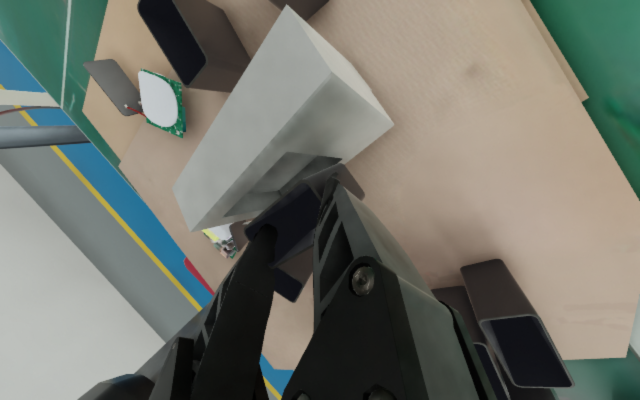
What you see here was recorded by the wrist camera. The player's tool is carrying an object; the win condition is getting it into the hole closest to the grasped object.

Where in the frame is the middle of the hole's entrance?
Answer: x=286, y=186

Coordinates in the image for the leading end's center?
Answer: x=294, y=193

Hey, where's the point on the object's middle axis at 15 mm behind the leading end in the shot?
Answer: x=308, y=213

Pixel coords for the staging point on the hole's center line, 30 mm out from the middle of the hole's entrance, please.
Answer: x=309, y=230

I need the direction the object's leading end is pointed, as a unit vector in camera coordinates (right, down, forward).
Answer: [-0.58, -0.81, -0.01]

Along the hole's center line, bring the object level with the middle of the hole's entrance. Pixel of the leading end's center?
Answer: x=289, y=184

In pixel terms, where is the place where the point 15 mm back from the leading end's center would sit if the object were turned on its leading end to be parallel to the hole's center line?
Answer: x=306, y=214

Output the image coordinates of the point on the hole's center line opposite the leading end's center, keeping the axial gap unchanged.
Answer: x=290, y=194

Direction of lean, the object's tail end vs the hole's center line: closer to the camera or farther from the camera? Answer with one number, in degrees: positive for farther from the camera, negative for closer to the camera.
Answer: +11

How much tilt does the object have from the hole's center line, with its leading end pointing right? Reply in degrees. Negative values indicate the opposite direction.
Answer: -7

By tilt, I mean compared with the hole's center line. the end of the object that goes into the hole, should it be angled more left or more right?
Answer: right

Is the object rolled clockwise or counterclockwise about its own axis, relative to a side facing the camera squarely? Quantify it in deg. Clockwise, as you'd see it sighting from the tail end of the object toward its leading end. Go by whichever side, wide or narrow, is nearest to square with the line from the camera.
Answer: 35° counterclockwise
